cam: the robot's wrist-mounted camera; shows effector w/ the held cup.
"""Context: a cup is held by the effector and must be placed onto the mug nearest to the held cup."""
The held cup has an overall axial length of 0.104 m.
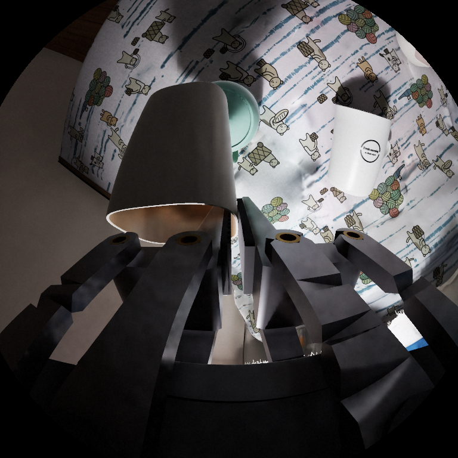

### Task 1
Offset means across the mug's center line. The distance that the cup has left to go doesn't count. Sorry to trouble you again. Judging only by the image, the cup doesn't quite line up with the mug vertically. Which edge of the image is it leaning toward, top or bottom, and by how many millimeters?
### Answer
Top, 9 mm

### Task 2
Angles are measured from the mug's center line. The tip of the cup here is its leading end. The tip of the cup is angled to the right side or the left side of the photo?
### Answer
It is angled to the left side.

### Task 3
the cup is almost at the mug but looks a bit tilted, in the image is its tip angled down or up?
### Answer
its tip is angled up.

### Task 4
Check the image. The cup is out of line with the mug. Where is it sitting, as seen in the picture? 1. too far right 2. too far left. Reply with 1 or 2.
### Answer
2

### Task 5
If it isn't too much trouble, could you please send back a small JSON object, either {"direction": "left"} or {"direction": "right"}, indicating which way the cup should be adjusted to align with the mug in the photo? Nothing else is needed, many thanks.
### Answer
{"direction": "right"}

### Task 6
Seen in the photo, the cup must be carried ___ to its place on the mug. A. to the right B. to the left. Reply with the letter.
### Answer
A
